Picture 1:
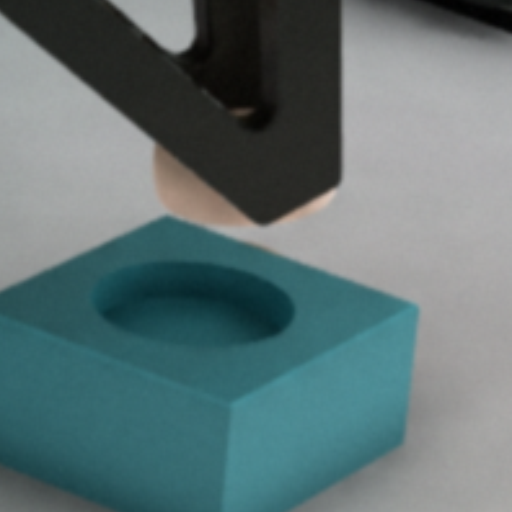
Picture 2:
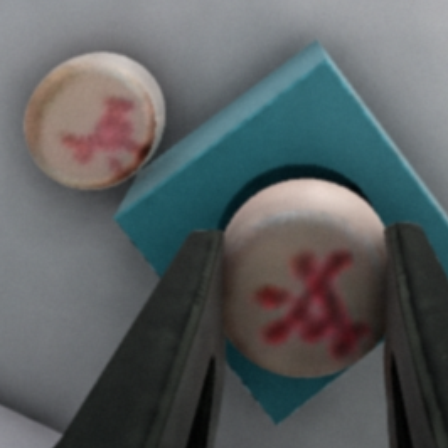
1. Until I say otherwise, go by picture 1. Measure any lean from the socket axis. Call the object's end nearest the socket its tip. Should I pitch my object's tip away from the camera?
Yes.
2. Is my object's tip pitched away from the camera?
No.
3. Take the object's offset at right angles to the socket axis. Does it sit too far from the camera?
Yes.
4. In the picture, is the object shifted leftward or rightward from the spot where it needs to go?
It's shifted rightward.
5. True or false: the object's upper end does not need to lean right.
false
